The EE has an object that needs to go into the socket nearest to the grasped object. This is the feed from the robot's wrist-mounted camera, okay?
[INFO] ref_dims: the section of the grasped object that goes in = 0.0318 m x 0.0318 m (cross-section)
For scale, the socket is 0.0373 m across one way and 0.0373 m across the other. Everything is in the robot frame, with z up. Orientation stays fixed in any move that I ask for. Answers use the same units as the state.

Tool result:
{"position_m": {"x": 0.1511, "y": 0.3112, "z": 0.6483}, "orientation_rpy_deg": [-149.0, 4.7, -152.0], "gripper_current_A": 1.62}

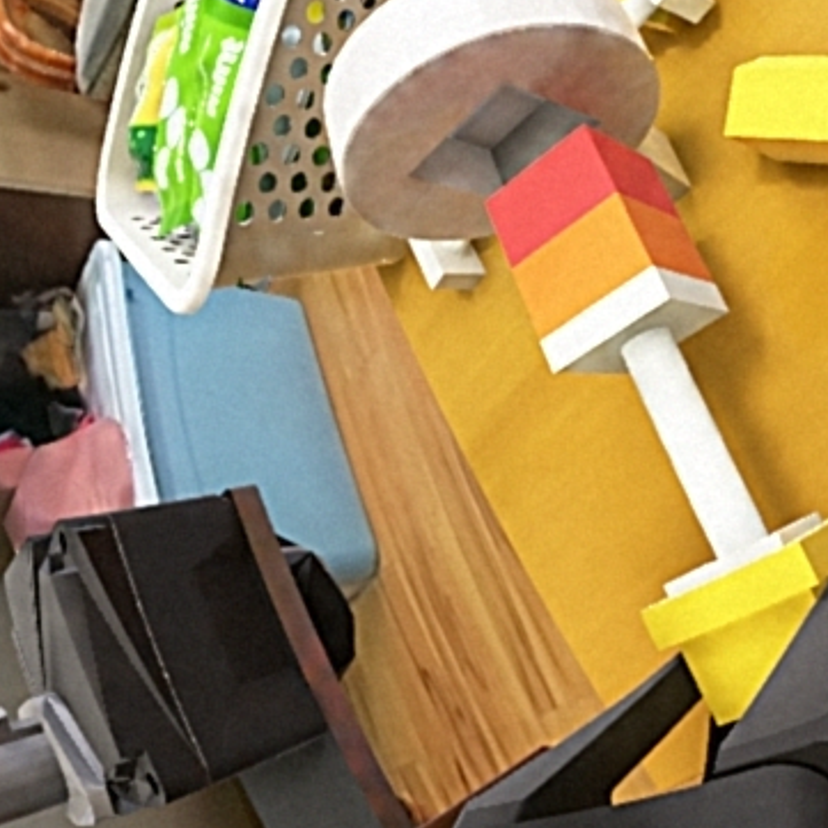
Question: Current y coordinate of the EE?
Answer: 0.3112 m

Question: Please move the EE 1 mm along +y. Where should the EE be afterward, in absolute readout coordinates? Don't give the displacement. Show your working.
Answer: Now at {"x": 0.1511, "y": 0.3112, "z": 0.6483}
Move by {"x": 0.0000, "y": 0.0010, "z": 0.0000}
x: 0.1511 + 0.0000 = 0.1511
y: 0.3112 + 0.0010 = 0.3122
z: 0.6483 + 0.0000 = 0.6483
Answer: {"x": 0.1511, "y": 0.3122, "z": 0.6483}
